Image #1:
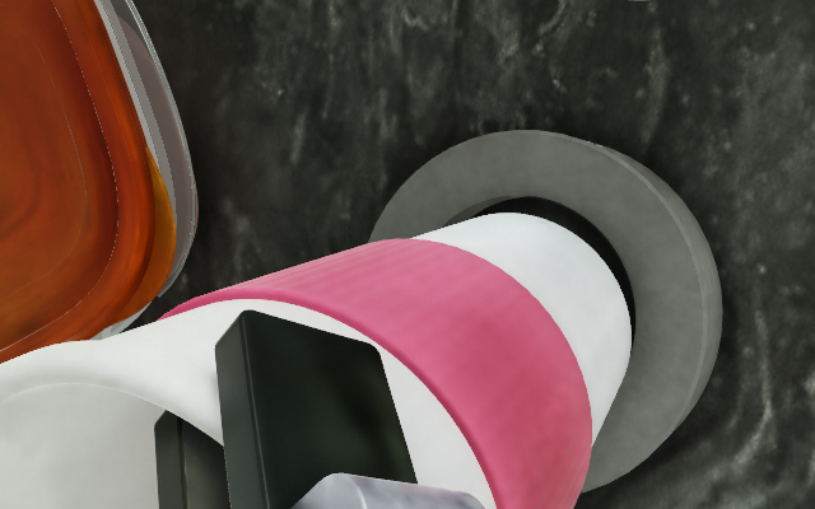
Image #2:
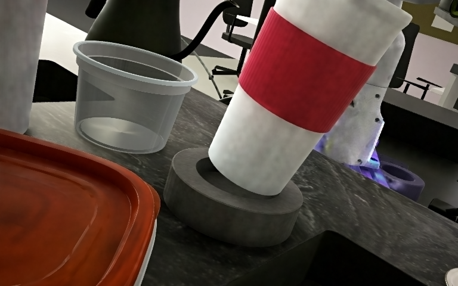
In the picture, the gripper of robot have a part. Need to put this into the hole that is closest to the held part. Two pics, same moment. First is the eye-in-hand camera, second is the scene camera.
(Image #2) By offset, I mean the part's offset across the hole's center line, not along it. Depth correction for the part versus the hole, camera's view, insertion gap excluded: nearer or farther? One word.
nearer
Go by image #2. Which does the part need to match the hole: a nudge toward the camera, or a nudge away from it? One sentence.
It needs a nudge toward the camera.
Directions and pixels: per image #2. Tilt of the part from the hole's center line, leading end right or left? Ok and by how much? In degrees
Left, 10.9°
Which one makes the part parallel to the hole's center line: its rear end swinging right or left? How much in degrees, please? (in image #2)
Left, 10.9°
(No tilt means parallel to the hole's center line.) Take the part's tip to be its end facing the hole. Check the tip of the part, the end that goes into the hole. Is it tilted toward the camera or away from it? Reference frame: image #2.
Away from it
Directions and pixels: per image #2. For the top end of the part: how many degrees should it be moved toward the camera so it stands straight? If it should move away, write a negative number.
-3.1°
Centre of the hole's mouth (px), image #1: (515, 314)
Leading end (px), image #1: (515, 326)
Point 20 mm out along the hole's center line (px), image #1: (490, 321)
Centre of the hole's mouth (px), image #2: (238, 176)
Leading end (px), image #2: (245, 169)
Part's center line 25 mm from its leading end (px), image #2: (260, 144)
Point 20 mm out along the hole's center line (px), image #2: (245, 154)
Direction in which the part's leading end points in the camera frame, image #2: [-0.45, 0.81, 0.37]
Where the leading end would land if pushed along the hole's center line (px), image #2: (242, 177)
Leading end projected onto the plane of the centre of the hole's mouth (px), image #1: (524, 323)
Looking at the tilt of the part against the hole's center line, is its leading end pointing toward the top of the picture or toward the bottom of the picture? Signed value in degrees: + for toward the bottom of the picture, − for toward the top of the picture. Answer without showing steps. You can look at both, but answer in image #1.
-10.9
